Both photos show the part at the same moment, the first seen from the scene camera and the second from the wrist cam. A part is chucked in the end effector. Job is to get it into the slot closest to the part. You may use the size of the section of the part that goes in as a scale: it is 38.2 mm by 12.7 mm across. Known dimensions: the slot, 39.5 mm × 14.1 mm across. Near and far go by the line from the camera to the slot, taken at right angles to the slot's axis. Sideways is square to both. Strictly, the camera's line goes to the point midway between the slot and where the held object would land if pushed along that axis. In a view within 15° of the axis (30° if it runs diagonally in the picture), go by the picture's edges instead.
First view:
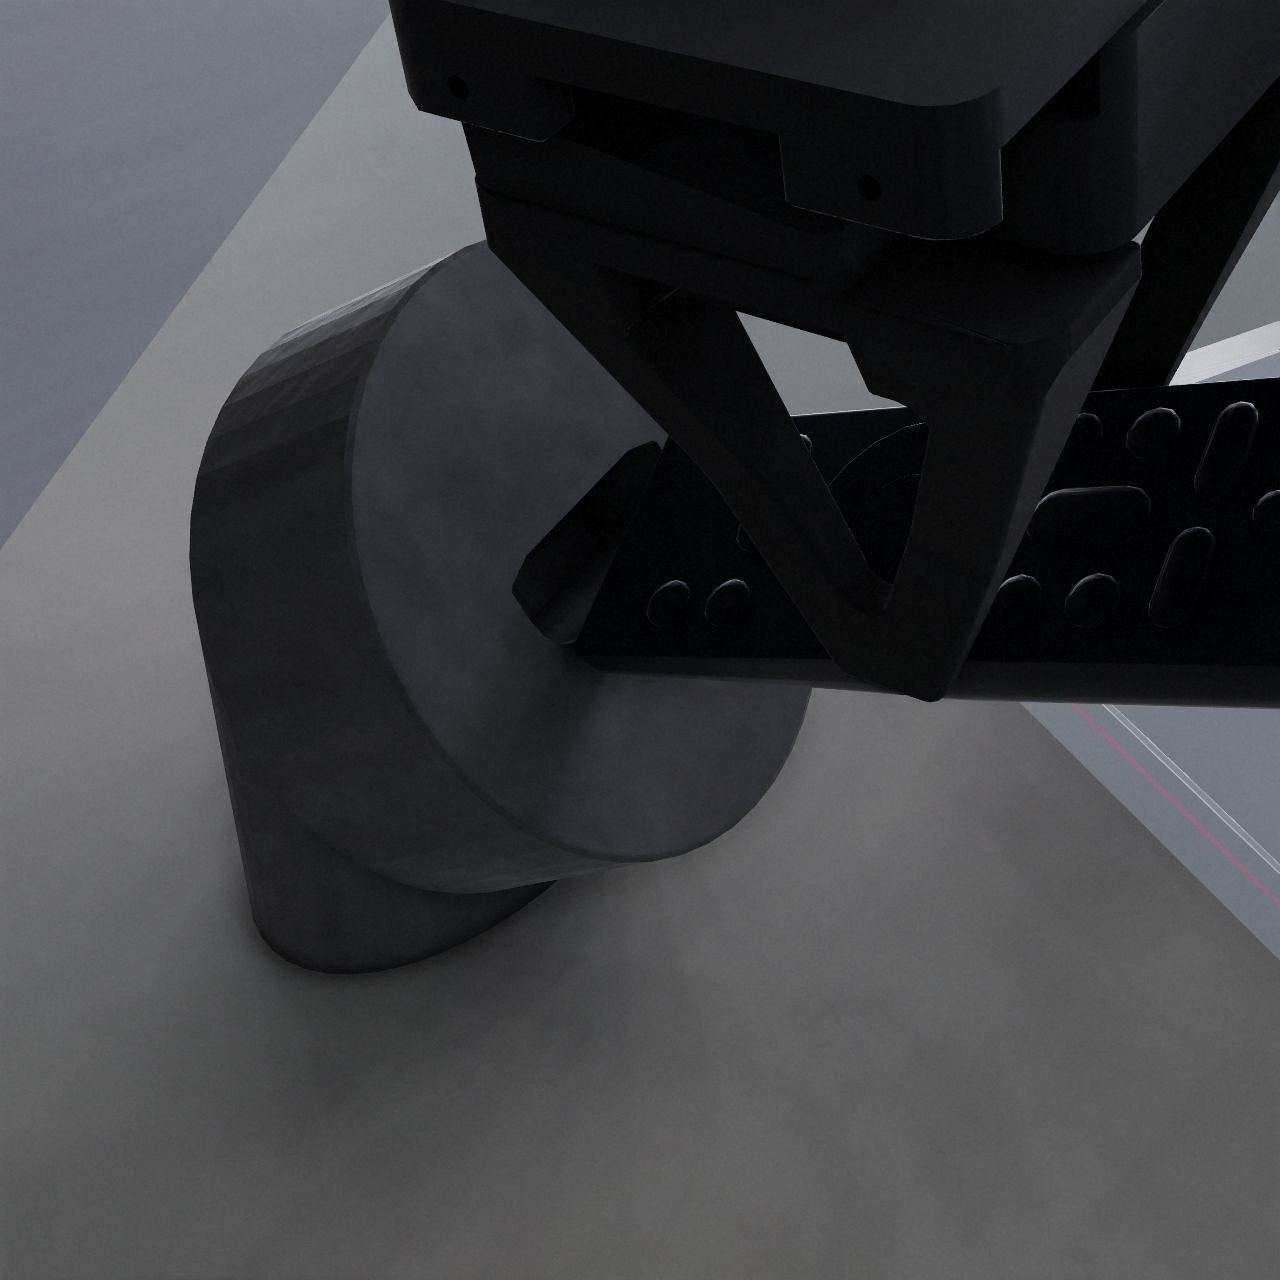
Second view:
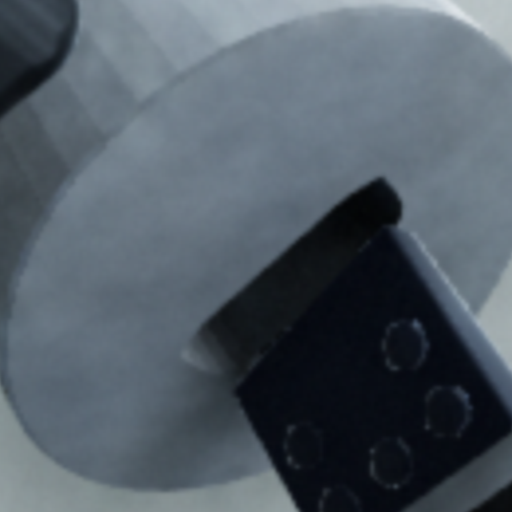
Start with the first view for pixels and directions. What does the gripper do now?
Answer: Tilt the part's tail end 11.4° toward the top of the picture and 2.9° away from the viewer, pivoting on its leading end. Turn it 23.3° clockwise, as seen from its tail end. Shift the part 2.9 mm toward the top of the picture and 1.2 mm toward the viewer. Then guide it straight in.

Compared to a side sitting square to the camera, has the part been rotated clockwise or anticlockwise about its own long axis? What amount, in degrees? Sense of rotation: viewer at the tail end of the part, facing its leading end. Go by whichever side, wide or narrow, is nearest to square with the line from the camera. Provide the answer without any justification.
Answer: 33.1° clockwise

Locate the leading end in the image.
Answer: (640, 552)

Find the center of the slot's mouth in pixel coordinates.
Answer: (604, 542)

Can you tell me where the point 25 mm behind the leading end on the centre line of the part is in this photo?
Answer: (770, 550)

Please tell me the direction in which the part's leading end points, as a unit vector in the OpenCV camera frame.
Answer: [-0.70, -0.01, 0.71]

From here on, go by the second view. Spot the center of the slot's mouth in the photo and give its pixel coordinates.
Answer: (296, 281)

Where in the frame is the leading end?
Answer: (322, 310)

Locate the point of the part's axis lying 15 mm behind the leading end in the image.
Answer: (372, 391)

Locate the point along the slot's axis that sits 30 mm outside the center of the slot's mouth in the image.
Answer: (405, 420)

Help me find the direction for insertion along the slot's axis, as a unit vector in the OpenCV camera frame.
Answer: [-0.51, -0.58, 0.63]

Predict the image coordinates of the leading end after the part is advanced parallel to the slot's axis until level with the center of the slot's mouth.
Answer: (305, 289)

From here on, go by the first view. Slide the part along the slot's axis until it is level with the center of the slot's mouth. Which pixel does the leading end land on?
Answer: (616, 559)

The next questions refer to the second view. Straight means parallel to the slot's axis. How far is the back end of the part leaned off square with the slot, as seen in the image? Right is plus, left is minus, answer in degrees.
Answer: -5.8°

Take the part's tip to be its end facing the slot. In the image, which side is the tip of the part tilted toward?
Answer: Right
